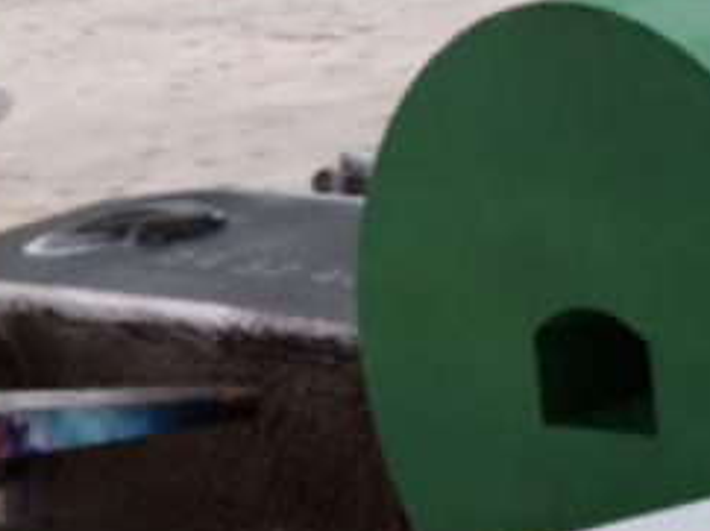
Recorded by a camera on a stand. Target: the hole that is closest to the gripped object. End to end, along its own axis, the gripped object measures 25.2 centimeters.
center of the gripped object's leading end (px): (250, 401)
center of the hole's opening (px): (593, 369)
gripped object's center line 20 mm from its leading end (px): (48, 418)
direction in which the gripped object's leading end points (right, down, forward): [0.79, -0.08, 0.61]
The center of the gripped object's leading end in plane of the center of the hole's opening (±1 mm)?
no
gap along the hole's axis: 28.9 mm
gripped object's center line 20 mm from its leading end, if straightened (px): (50, 454)
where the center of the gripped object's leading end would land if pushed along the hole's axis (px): (525, 328)
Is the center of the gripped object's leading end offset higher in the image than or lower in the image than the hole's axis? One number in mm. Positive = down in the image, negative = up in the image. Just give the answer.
-4.6
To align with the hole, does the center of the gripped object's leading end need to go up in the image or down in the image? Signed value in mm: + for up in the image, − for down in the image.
-4.6
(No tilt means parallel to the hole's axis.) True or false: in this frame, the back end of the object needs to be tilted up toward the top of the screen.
False
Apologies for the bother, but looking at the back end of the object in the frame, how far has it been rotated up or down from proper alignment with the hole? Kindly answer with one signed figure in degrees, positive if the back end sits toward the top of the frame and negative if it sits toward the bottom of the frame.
+8°
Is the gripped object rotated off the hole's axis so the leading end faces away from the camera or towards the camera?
away
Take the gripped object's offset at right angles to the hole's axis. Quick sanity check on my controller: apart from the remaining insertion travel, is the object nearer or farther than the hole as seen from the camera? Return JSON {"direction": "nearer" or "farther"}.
{"direction": "farther"}
